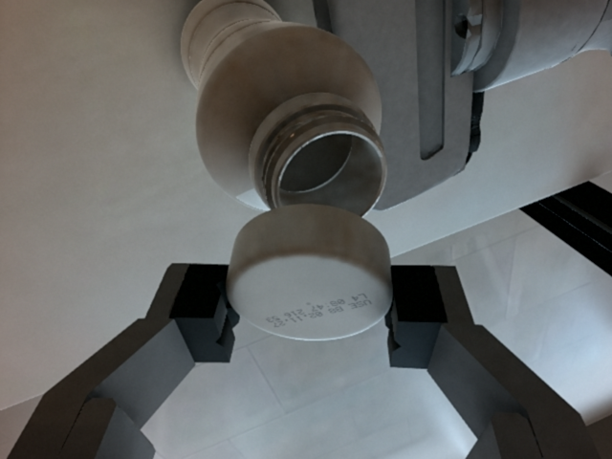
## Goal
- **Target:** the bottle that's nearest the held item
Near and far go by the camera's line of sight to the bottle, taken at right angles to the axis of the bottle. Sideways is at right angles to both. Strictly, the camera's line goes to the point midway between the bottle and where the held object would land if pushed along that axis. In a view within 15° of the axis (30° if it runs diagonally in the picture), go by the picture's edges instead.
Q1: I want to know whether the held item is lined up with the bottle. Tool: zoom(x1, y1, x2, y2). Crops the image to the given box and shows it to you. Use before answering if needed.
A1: zoom(70, 20, 430, 380)
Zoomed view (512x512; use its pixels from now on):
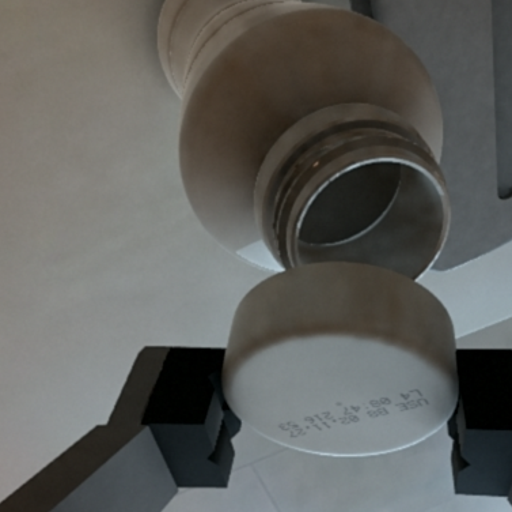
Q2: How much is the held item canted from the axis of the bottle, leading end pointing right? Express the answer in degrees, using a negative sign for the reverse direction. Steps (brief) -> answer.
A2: Leading end at (342, 340)
10 mm back along its center line: (339, 388)
If it were straight, that would be at (361, 379)
The difference has a component of 23.8 px left
At about 6.14 px/mm, that's 23.8 / 6.14 = 3.9 mm
Its back end leans asin(3.9 / 10) = 23° that way, so its leading end points right
Answer: 23
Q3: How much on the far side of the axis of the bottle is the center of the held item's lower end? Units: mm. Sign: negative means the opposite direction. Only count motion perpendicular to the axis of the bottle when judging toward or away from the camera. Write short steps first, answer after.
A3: Leading end at (342, 340), bottle at (373, 236)
Gap along the axis ≈ 16.1 mm
Pushed straight on, it lands at (317, 289)
Its miss has a component of 16.8 px away from the camera
Scale that way ≈ 4.1 px/mm
Offset = 16.8 / 4.1 = 4.1 mm
Answer: 4.1
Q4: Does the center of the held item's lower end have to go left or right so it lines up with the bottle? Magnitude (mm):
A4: 14.6 mm right
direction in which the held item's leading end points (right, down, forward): [0.06, -0.73, 0.68]
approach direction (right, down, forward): [-0.29, -0.57, 0.77]
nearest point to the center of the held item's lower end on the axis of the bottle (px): (406, 282)
